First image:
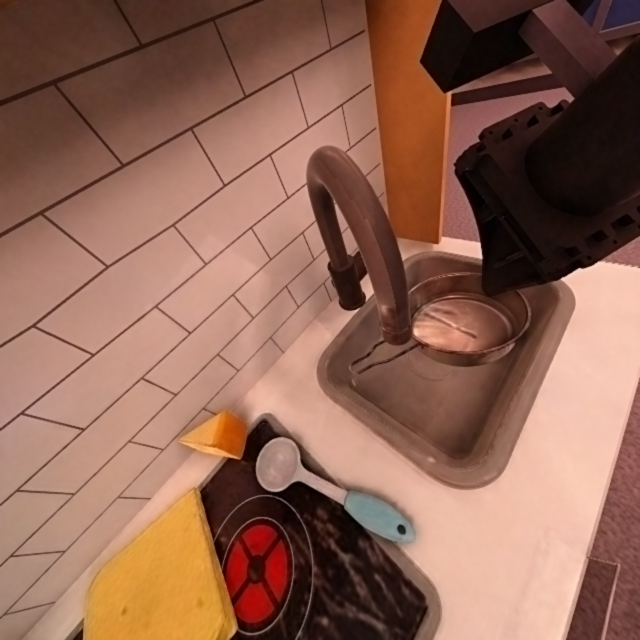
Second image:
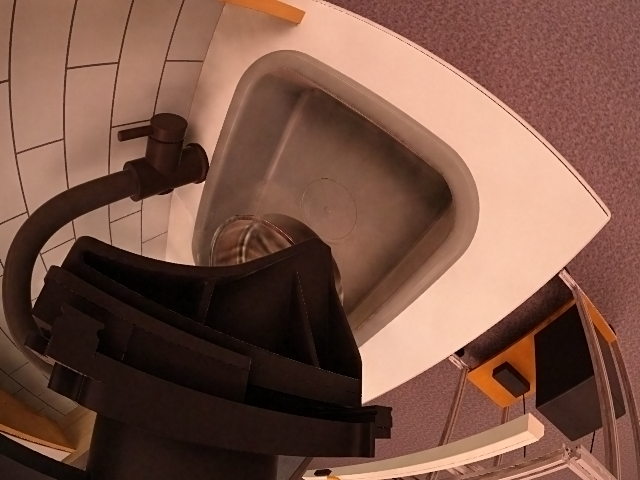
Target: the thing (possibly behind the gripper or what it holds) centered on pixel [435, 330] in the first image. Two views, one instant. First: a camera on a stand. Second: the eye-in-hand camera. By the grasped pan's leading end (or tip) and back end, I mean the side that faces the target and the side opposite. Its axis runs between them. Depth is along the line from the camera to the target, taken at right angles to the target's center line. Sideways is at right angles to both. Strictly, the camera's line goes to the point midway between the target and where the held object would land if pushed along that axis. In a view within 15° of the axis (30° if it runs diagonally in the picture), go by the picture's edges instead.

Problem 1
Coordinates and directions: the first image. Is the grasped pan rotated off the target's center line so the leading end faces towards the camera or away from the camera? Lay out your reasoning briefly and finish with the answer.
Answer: Leading end at (456, 328)
30 mm back along its center line: (458, 306)
If it were straight, that would be at (460, 308)
The difference has a component of 2.0 px away from the camera
At about 0.88 px/mm, that's 2.0 / 0.88 = 2.3 mm
Its back end leans asin(2.3 / 30) = 4° that way, so its leading end points towards the camera
Final answer: towards

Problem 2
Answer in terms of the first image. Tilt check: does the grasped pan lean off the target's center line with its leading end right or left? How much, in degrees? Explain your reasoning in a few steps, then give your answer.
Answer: Leading end at (456, 328)
30 mm back along its center line: (458, 306)
If it were straight, that would be at (460, 308)
The difference has a component of 2.4 px left
At about 1.33 px/mm, that's 2.4 / 1.33 = 1.8 mm
Its back end leans asin(1.8 / 30) = 3° that way, so its leading end points right
Final answer: right, 3°

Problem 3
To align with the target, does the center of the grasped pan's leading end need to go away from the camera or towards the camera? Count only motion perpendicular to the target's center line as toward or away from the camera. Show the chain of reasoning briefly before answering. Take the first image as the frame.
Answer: The first image: leading end at (456, 328), target at (435, 330)
The second image: leading end at (288, 277), target at (281, 247)
Let g be the gap along the axis, d the offset away from the first image's camera, and s the offset to the right in the first image
s ≈ 19.2 mm
In the first image it looks 2.6 mm out along the axis: 0.58 g + 0.81 d - 0.05 s = 2.6
In the second image it looks 7.0 mm out along the axis: 0.72 g - 0.52 d - 0.45 s = 7.0
Solving: g = 16.4 mm, d = -7.4 mm
Final answer: away
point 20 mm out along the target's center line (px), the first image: (435, 318)
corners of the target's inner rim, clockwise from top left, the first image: (416, 250), (571, 281), (473, 490), (313, 373)
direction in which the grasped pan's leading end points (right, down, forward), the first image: [0.34, 0.67, 0.66]
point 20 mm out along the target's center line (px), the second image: (263, 258)
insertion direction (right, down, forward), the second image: [0.51, -0.37, 0.77]
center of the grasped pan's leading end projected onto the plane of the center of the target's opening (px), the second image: (301, 266)
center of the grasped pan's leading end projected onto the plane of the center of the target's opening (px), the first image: (455, 338)
